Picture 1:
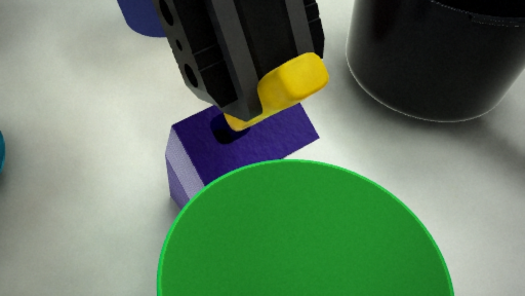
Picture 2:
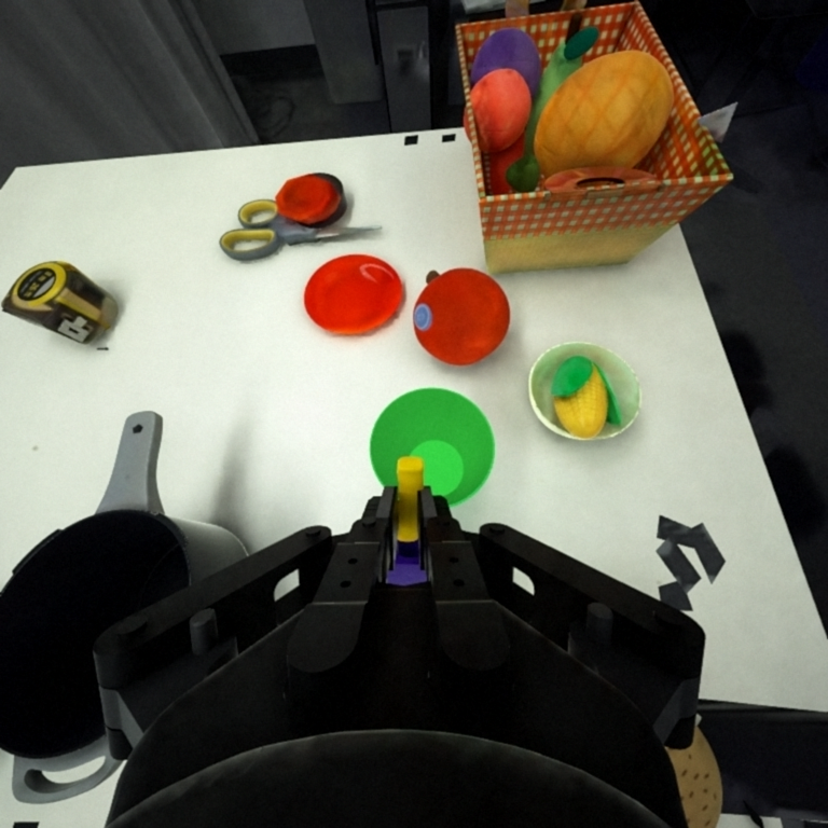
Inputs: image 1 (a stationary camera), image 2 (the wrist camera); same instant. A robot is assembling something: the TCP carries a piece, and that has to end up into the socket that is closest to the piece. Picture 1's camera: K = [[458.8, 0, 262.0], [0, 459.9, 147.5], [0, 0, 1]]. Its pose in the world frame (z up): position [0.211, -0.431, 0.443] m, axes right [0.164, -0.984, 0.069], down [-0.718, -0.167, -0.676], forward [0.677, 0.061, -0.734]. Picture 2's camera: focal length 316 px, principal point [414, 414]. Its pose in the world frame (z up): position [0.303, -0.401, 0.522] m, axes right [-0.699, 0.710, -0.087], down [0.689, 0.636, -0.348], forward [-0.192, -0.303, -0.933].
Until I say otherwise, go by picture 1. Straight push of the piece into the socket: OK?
Not yet. Tilt the piece's tail end 4 degrees left and 5 degrees up in the image, pivoting on its leading end. Shift the piece 0.0013 m left and 0.0007 m down in the image. Then slide it straight in.
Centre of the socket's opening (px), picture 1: [230, 125]
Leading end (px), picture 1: [241, 114]
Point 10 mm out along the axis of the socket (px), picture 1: [235, 118]
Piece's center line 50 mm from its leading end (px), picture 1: [303, 74]
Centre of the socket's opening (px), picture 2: [408, 548]
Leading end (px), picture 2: [407, 535]
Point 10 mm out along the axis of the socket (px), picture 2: [409, 538]
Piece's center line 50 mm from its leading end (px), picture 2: [410, 464]
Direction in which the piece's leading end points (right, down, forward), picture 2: [-0.04, 0.85, 0.53]
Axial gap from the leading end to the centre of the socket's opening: 0.0133 m
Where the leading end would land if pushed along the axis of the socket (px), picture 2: [406, 547]
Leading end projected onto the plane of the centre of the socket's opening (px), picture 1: [234, 124]
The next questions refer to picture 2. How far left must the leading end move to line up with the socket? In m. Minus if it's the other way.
-0.0015
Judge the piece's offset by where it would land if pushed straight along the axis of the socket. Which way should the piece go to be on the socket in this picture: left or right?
right
